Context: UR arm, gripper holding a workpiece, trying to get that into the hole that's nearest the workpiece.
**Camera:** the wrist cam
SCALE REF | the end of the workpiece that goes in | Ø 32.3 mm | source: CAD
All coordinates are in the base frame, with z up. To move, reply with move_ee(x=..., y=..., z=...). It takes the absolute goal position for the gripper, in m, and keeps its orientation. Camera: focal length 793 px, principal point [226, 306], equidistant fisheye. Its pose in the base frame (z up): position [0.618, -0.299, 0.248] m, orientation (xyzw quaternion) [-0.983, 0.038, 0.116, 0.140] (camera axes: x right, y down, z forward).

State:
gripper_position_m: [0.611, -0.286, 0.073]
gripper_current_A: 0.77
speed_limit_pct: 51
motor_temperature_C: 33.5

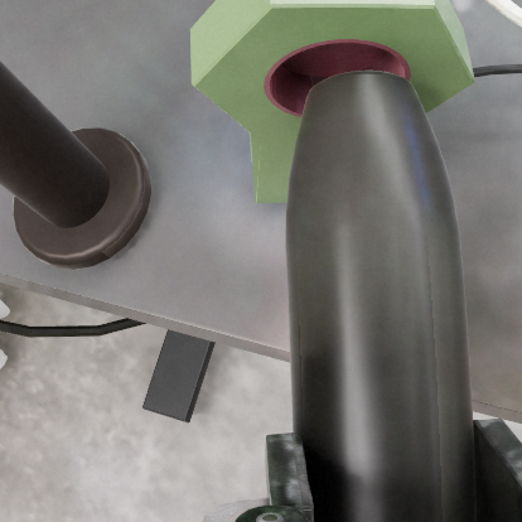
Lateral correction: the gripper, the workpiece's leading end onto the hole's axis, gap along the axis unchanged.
move_ee(x=0.606, y=-0.286, z=0.071)
